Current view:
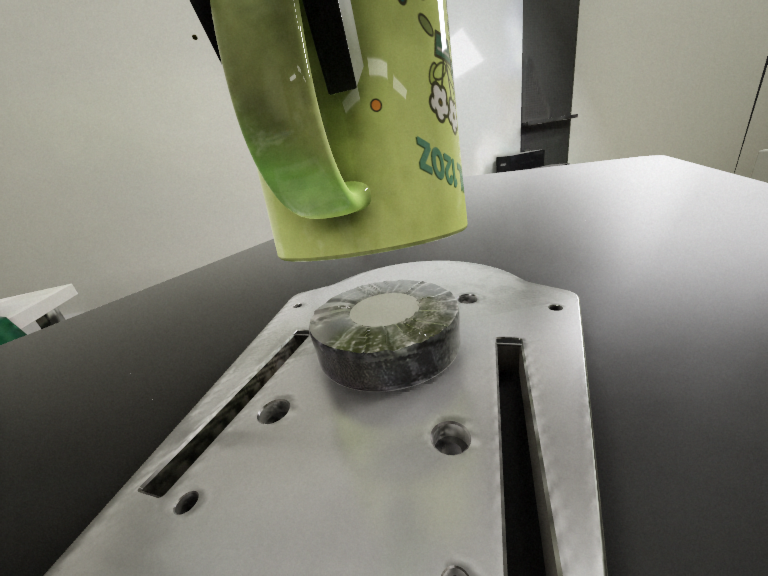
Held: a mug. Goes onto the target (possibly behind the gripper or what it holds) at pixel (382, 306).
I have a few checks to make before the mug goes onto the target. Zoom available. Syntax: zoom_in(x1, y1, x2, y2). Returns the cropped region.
zoom_in(170, 0, 620, 450)
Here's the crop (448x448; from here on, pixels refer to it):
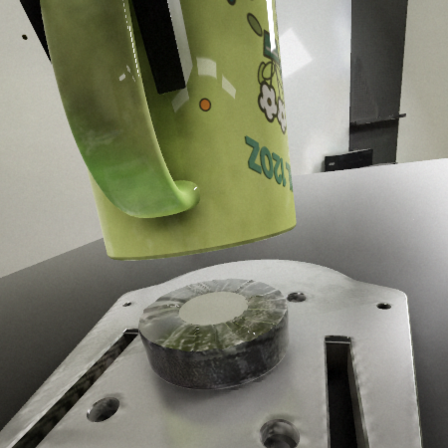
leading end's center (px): (202, 239)
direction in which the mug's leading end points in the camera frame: [0.16, 0.95, 0.27]
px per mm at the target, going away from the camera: 0.9

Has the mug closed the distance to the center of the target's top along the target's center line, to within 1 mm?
no
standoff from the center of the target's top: 31.0 mm
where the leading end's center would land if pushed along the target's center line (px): (212, 297)

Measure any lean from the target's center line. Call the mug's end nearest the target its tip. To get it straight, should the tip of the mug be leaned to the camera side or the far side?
Lean it 8° to the far side.

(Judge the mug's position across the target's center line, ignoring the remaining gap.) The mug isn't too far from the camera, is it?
Yes, it is.

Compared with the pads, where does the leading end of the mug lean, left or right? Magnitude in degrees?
0°
